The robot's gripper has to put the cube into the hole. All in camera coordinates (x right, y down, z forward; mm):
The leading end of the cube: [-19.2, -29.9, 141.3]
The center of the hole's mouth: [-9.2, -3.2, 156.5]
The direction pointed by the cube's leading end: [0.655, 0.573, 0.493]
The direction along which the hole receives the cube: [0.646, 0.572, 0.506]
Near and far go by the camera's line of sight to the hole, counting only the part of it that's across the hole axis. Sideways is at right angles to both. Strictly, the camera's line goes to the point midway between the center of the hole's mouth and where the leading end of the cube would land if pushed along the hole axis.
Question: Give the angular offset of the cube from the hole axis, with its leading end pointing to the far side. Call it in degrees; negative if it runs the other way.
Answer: -1
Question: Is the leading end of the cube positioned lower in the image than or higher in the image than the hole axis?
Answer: Higher
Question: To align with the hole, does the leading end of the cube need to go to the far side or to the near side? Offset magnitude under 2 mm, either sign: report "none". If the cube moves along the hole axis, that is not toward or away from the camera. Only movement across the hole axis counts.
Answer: none
